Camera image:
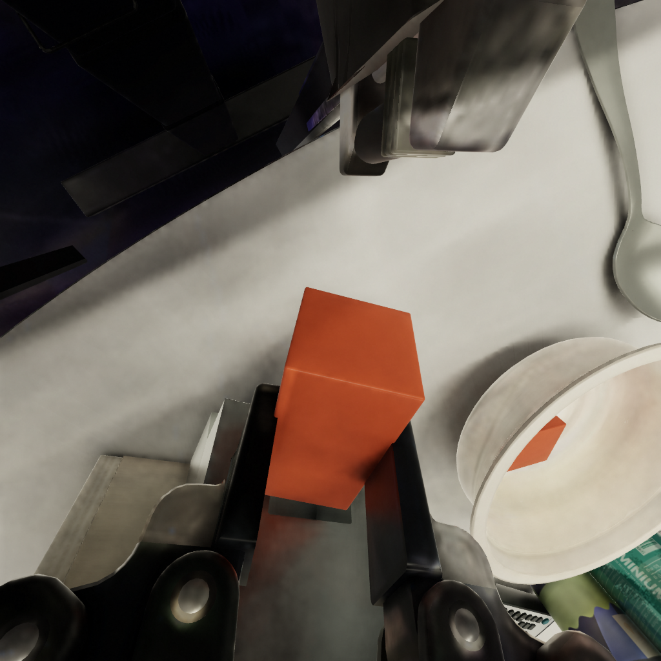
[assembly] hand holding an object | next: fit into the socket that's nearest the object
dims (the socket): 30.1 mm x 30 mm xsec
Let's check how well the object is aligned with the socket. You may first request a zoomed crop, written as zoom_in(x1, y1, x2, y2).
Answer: zoom_in(140, 260, 520, 640)
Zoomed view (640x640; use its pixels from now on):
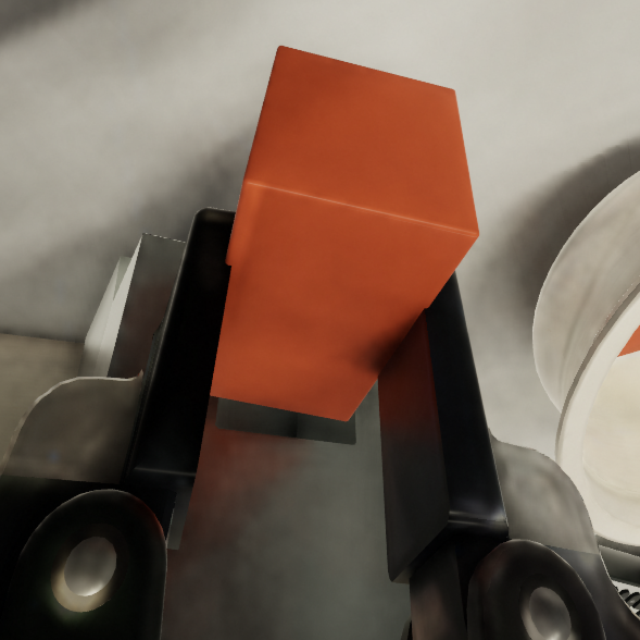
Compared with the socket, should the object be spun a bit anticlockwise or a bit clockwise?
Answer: anticlockwise
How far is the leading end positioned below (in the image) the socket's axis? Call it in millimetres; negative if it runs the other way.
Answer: -2
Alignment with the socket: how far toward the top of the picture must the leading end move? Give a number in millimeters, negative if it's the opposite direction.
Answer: -2
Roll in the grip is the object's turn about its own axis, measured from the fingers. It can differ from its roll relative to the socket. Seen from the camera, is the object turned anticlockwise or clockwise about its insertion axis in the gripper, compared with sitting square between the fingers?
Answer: Clockwise
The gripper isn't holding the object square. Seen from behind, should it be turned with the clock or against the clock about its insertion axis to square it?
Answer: It should be turned against the clock.
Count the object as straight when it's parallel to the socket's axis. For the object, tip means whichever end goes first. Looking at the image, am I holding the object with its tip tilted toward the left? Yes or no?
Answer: No
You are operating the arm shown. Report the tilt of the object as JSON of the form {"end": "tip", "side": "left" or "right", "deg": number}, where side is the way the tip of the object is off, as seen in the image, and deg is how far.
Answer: {"end": "tip", "side": "right", "deg": 11.1}
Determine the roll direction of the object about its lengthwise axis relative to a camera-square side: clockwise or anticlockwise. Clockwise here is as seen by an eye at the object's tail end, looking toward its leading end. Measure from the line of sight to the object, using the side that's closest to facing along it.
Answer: Anticlockwise
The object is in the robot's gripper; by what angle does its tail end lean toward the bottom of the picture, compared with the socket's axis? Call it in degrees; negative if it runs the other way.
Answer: -5.4
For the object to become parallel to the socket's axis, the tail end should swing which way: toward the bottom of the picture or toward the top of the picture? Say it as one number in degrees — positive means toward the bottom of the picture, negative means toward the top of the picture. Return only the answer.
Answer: 5.4
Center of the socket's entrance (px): [291, 358]
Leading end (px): [283, 334]
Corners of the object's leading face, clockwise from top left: [228, 260], [354, 287], [348, 423], [195, 394]
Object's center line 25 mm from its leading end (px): [311, 267]
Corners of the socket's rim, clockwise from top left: [232, 279], [351, 304], [356, 445], [214, 428]
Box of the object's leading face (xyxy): [195, 260, 354, 423]
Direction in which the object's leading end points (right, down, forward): [-0.24, 0.73, 0.64]
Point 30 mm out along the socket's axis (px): [356, 302]
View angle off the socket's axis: 29.2°
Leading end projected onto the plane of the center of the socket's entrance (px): [271, 346]
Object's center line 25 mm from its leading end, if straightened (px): [337, 283]
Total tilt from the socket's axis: 12.4°
